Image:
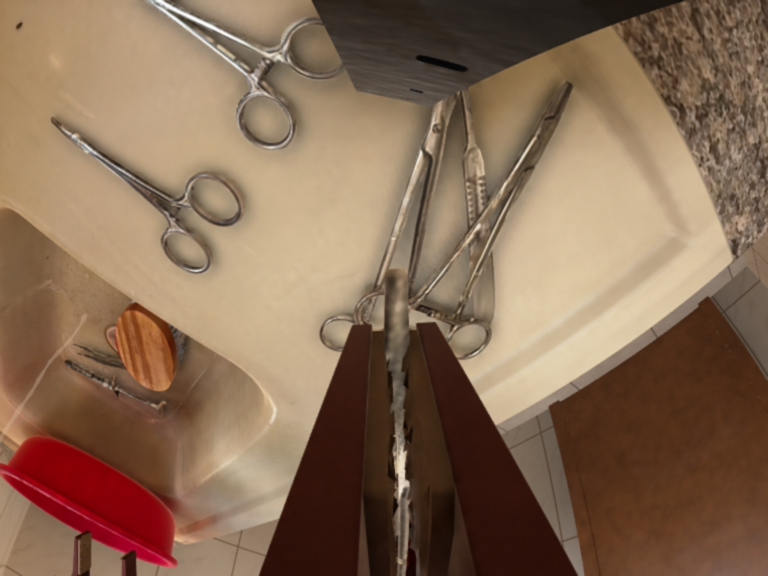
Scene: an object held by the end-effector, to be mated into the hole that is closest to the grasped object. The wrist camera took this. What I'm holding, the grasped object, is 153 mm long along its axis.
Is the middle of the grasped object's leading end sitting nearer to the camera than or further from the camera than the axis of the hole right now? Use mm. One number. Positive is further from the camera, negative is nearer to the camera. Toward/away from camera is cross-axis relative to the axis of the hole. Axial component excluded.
-2.2

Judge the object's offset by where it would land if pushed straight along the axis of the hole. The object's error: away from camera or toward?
Toward the camera.

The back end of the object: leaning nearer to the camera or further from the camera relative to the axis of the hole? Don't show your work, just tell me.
Further

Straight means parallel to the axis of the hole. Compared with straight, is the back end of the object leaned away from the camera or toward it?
Away from the camera

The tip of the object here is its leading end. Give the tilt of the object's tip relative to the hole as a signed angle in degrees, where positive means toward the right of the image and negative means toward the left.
-13°
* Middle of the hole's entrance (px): (441, 63)
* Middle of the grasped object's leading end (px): (395, 269)
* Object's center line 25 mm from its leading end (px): (397, 402)
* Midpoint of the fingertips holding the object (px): (395, 385)
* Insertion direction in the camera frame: [0.21, -0.90, -0.37]
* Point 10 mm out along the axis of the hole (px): (425, 133)
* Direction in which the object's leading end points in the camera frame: [-0.03, -0.89, -0.46]
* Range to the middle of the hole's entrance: 5.4 cm
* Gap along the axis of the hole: 28.8 mm
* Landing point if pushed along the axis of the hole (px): (445, 60)
